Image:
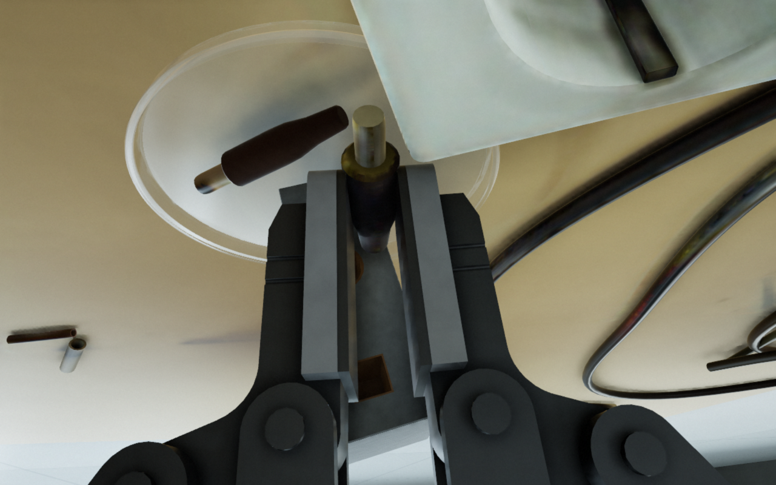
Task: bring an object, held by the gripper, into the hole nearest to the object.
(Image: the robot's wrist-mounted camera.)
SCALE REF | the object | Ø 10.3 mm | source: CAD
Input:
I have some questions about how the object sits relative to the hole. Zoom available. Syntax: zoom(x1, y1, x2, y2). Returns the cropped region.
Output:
zoom(210, 90, 450, 330)
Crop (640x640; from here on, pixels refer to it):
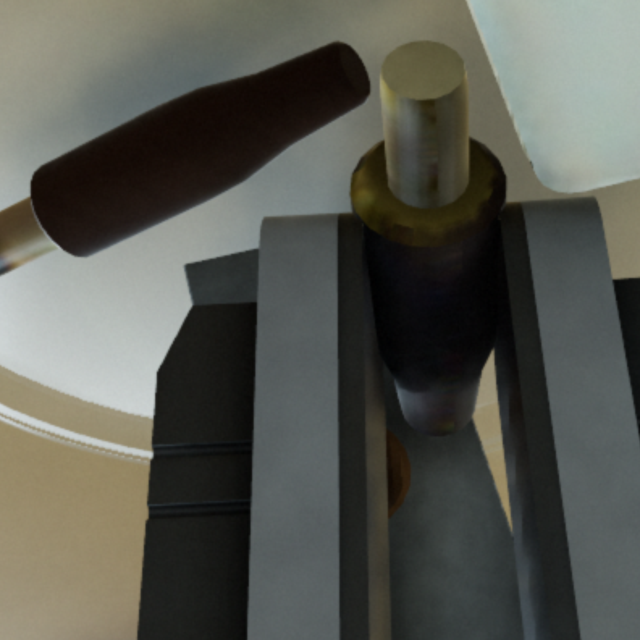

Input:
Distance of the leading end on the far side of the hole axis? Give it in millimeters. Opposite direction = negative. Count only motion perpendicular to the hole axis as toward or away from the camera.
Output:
+1

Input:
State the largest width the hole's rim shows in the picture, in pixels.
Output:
123 px

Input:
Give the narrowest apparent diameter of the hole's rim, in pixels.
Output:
108 px

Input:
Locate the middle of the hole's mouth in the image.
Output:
[343, 474]

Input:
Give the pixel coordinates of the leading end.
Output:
[438, 407]

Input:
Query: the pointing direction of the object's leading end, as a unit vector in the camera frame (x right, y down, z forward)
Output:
[0.00, 0.53, 0.85]

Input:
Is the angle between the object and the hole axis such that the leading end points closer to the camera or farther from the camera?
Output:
closer

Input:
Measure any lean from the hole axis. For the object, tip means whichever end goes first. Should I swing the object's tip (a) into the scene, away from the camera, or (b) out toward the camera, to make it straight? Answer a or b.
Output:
a

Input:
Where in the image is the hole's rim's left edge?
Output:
[281, 479]

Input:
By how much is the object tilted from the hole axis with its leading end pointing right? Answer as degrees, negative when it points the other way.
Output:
+1

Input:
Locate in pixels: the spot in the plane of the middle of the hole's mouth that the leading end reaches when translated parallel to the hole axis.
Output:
[438, 455]

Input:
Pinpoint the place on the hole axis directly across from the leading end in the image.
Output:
[336, 427]

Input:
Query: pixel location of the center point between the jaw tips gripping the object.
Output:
[437, 363]
